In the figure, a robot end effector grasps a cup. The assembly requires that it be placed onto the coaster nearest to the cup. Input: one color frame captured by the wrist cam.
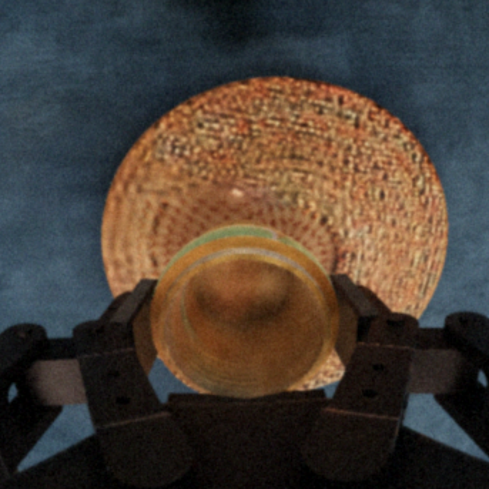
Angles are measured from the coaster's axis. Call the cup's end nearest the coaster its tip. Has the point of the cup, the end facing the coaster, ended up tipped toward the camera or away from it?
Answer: Away from it
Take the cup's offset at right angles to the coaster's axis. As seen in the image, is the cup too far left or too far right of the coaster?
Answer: Too far left
